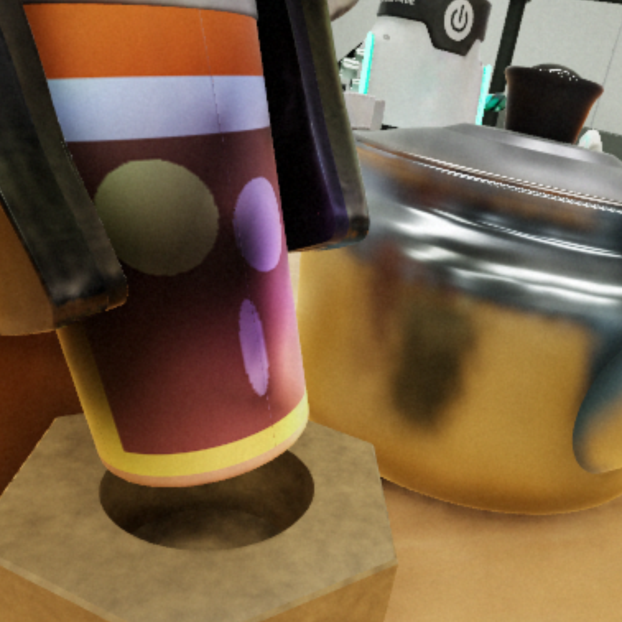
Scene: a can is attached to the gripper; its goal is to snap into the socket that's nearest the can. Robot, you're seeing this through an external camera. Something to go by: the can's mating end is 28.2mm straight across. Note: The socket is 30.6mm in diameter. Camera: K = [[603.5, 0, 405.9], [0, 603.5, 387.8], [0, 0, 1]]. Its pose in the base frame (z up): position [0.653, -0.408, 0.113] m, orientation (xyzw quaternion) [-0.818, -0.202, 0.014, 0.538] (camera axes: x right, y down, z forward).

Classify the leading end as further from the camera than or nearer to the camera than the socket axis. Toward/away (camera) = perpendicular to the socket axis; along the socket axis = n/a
Nearer
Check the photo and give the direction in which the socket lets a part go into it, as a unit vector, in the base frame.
[0.00, 0.00, -1.00]
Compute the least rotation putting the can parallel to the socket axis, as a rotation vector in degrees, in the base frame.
[-5, 12, 0]
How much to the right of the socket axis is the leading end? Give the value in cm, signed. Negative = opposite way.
-0.10
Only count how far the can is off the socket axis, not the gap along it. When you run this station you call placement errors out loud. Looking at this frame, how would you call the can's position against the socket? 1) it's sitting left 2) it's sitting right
1
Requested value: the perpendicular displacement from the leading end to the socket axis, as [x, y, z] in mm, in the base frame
[-0.8, 2.9, 0.0]
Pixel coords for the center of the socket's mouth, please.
(213, 482)
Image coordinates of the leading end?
(209, 434)
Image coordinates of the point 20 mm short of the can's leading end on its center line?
(181, 297)
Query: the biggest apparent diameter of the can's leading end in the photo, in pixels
211
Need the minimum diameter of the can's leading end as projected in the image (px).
95
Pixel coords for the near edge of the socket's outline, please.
(208, 552)
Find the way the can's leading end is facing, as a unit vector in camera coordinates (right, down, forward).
[0.03, 0.89, 0.45]
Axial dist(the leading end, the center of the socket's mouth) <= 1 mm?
No
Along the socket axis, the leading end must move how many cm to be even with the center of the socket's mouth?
1.01 cm
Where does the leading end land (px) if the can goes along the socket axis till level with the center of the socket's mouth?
(205, 493)
